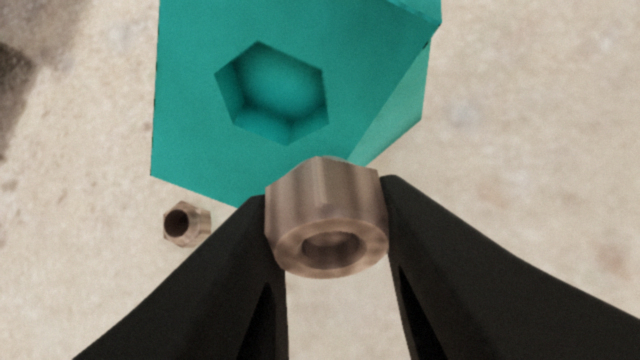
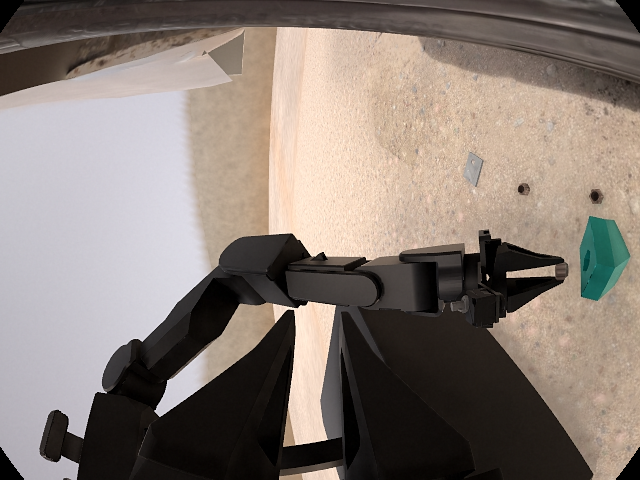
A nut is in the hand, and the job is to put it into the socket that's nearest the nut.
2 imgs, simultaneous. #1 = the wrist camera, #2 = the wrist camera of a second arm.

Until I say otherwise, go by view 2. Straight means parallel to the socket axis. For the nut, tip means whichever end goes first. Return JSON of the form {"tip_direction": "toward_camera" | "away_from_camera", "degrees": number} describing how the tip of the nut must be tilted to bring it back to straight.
{"tip_direction": "away_from_camera", "degrees": 4.9}
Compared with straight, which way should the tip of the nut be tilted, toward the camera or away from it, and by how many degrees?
Away from the camera, 4.9°
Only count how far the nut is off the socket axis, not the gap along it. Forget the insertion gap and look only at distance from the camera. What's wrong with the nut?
Too far from the camera.
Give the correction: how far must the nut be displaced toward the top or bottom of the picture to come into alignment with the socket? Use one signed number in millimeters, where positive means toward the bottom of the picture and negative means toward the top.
-13 mm
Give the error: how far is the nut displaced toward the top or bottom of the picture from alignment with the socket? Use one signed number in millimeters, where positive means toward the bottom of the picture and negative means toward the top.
+13 mm
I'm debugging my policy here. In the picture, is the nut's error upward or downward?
Downward
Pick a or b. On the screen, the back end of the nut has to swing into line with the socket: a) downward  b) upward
b
